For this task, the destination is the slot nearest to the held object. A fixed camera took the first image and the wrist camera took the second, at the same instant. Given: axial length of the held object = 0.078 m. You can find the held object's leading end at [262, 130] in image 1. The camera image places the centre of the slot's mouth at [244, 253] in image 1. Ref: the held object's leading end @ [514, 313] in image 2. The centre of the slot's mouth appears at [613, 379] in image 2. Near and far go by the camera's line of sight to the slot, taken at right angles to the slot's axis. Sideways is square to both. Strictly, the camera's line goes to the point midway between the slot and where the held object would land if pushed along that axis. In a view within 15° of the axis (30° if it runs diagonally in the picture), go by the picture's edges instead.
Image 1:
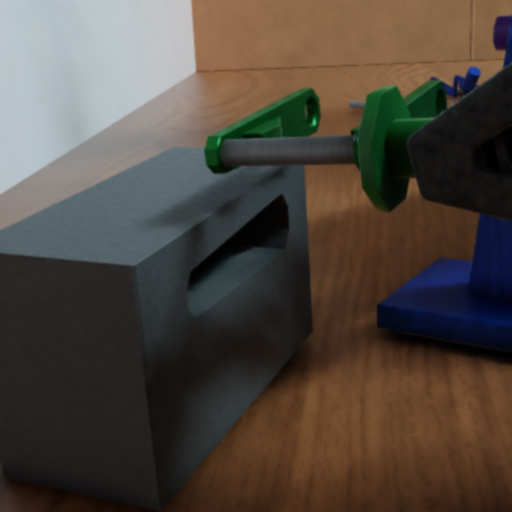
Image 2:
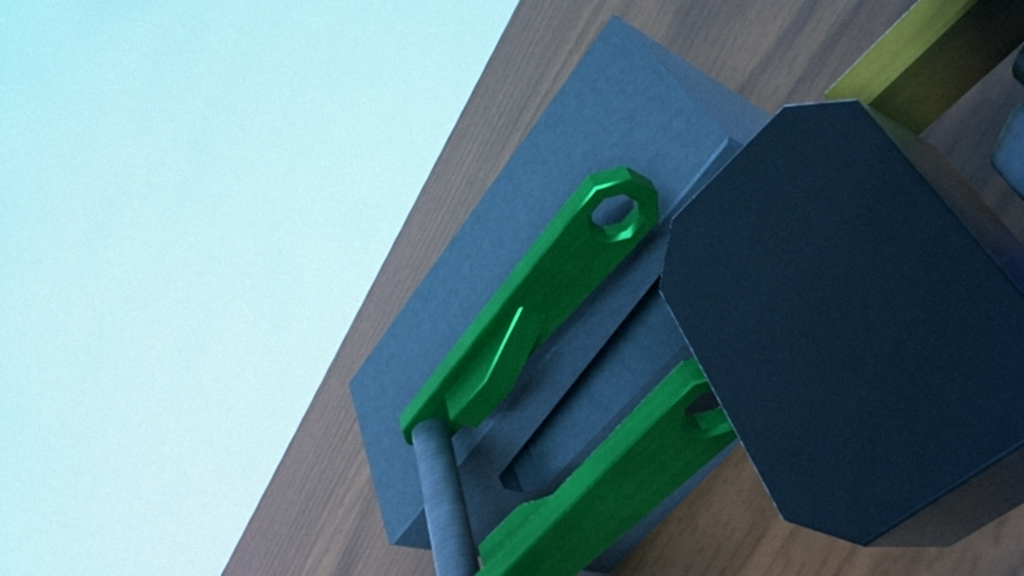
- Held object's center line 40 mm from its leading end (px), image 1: [394, 125]
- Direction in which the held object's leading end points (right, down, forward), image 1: [-0.88, -0.03, 0.47]
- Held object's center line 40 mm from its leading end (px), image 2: [576, 502]
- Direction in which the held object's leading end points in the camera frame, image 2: [-0.22, -0.65, 0.73]
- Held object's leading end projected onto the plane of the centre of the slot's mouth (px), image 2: [507, 298]
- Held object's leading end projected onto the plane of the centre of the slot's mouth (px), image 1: [249, 129]
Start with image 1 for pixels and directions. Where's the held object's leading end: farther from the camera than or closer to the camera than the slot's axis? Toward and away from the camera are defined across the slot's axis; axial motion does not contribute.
Closer
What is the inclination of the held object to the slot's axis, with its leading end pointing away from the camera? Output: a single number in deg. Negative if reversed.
4
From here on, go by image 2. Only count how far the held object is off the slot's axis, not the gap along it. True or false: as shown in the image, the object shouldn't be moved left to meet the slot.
True
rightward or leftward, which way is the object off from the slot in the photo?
leftward
